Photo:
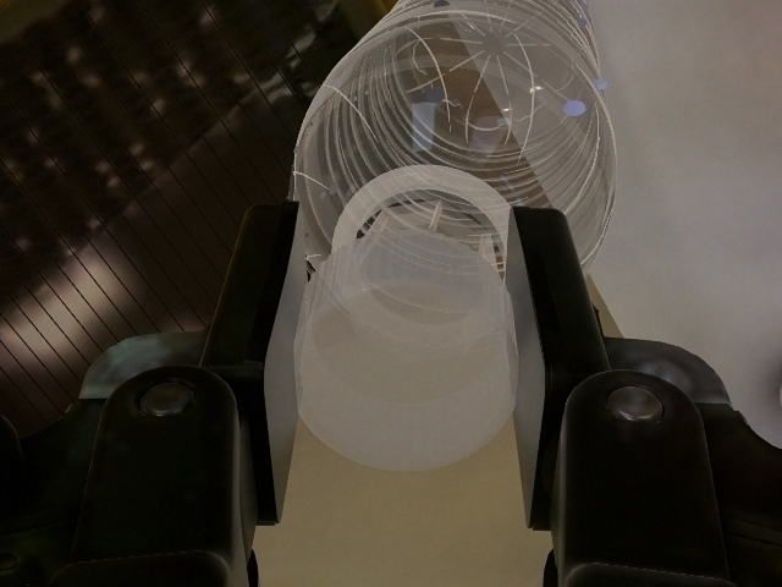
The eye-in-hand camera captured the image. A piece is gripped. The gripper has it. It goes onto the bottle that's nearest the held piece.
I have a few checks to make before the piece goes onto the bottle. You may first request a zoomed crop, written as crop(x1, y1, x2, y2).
crop(260, 140, 620, 500)
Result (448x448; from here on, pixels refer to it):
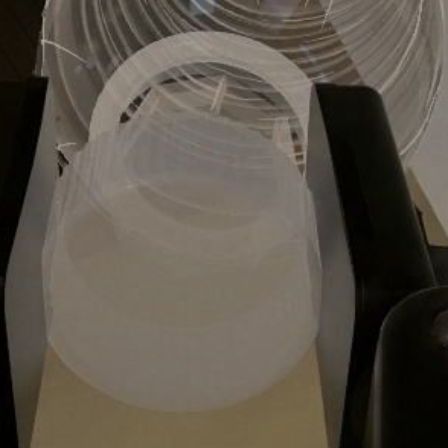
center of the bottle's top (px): (196, 194)
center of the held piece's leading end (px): (181, 231)
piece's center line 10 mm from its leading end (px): (179, 284)
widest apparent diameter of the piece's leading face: 272 px
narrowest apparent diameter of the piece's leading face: 230 px
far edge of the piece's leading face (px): (149, 336)
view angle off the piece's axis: 32°
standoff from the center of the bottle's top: 0.0147 m
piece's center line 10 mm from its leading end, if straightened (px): (167, 278)
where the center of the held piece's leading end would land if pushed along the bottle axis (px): (199, 173)
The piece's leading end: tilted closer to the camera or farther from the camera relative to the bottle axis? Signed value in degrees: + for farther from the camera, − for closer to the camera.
-1
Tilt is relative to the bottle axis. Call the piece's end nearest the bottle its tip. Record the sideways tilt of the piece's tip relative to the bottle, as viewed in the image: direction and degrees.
Left, 8°
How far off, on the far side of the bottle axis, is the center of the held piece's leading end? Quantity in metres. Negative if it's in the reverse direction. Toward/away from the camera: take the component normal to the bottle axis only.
-0.0028
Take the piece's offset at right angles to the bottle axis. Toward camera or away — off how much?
2.8 mm toward the camera.
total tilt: 8°
